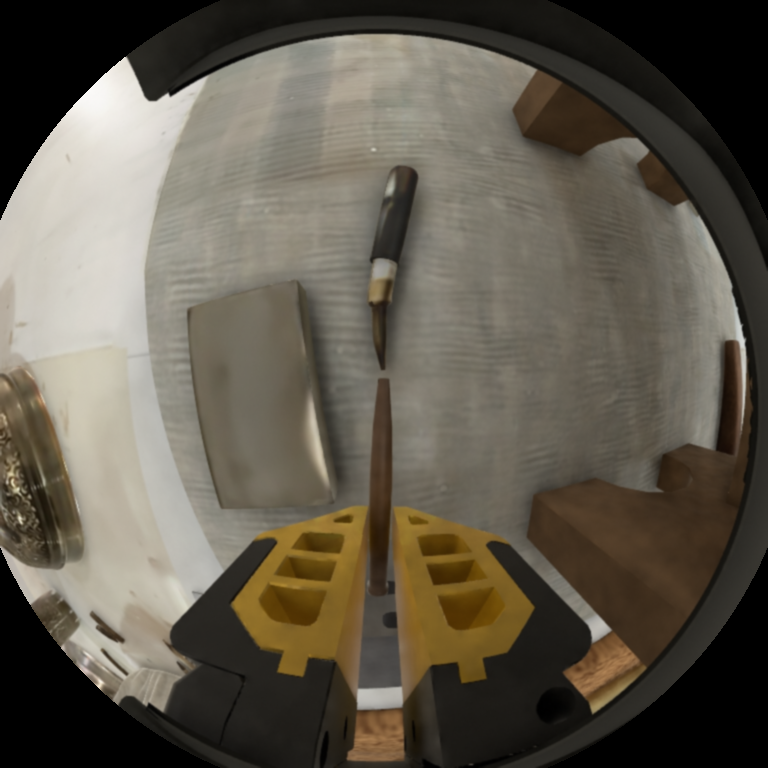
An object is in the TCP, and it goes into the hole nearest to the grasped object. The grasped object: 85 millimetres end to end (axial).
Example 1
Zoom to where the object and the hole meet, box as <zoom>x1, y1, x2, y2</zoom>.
<zoom>300, 480, 450, 630</zoom>
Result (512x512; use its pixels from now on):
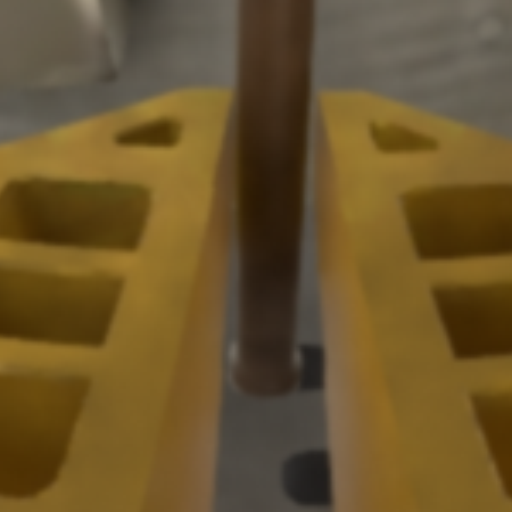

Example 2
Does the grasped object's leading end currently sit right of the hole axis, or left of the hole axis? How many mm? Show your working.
Leading end at [265, 375], hole at [321, 477]
Gap along the axis ≈ 20.4 mm
Pushed straight in, it lands at [263, 477]
Its miss has a component of 58.3 px left
Scale that way ≈ 7.94 px/mm
Offset = 58.3 / 7.94 = 7.3 mm
Answer: 7.3 mm left

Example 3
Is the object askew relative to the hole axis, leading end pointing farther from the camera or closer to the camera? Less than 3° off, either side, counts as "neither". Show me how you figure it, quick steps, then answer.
Leading end at [265, 375]
50 mm back along its center line: [274, 47]
If it were straight, that would be at [271, 0]
The difference has a component of 39.3 px closer to the camera
At about 4.46 px/mm, that's 39.3 / 4.46 = 8.8 mm
Its back end leans asin(8.8 / 50) = 10° that way, so its leading end points farther from the camera
Answer: Farther

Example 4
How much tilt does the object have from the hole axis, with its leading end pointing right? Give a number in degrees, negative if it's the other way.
-1

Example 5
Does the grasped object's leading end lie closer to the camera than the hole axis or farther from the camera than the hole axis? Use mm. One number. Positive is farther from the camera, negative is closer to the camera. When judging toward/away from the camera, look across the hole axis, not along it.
-0.3

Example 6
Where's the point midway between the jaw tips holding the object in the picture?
[270, 127]

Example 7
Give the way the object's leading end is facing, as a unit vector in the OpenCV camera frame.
[-0.03, 0.97, 0.24]

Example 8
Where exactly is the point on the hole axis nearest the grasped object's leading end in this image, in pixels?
[328, 375]
